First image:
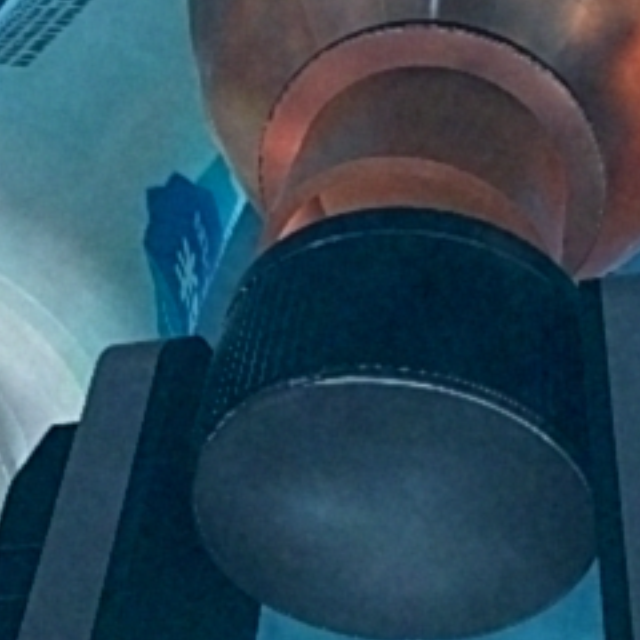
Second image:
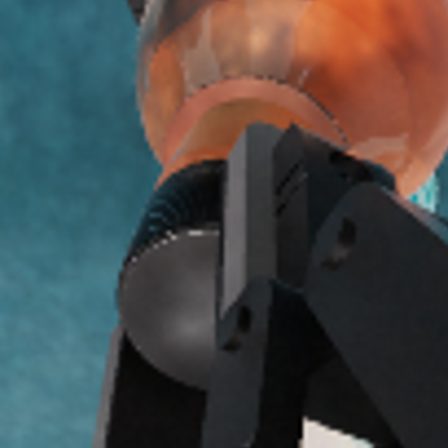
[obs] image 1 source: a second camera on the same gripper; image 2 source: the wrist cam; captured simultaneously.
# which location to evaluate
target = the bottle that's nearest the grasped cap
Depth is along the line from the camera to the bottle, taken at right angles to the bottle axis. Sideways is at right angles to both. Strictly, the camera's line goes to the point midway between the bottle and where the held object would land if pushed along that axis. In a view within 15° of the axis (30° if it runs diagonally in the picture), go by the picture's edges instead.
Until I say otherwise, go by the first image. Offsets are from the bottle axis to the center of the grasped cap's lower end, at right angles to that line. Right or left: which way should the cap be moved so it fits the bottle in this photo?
left
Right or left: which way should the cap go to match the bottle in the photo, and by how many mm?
Left, 2 mm
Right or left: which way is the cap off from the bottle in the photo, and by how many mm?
Right, 2 mm
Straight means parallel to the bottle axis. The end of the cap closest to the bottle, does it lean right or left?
It leans left.
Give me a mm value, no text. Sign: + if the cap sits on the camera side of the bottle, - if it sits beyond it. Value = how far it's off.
-2
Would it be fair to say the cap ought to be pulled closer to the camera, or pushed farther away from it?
pulled
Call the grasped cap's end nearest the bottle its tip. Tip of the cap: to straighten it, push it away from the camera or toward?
Away
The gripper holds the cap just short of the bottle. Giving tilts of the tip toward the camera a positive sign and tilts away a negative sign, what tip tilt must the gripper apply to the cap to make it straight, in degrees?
-5°
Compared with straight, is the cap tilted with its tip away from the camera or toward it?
It's tilted with its tip toward the camera.
